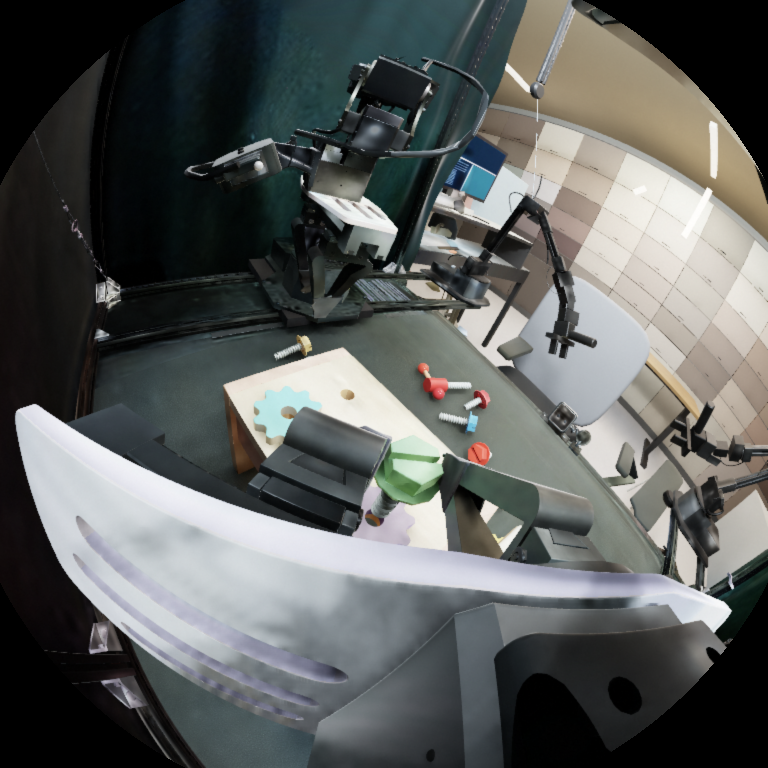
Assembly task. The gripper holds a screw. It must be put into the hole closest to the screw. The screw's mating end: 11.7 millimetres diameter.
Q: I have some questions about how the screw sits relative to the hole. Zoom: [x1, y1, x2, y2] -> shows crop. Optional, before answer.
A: [330, 460, 430, 560]
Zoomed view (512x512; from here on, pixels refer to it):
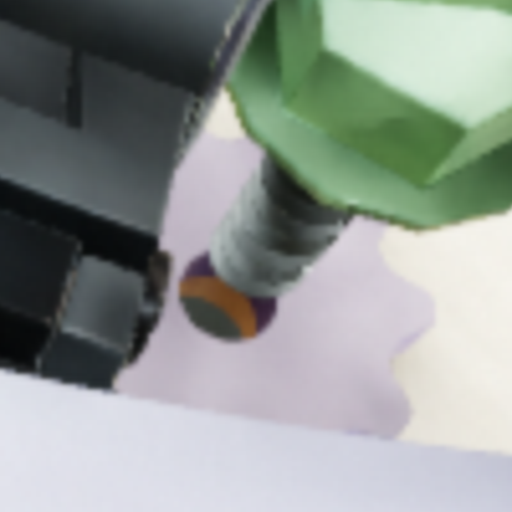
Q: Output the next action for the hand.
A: Move the screw 0.9 mm to the left and 2.7 mm toward the bottom of the picture. Then slide it straight in.
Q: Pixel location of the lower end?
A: (250, 257)
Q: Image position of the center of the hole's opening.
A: (228, 294)
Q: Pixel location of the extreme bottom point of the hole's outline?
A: (227, 341)
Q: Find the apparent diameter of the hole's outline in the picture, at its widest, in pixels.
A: 101 px
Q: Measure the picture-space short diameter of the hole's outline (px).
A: 88 px
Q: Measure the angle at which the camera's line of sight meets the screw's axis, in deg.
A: 30°
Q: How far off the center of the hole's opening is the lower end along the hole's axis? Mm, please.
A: 5.8 mm
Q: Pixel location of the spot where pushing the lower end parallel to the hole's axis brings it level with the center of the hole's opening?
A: (236, 275)
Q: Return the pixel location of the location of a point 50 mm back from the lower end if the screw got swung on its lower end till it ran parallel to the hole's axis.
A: (410, 43)
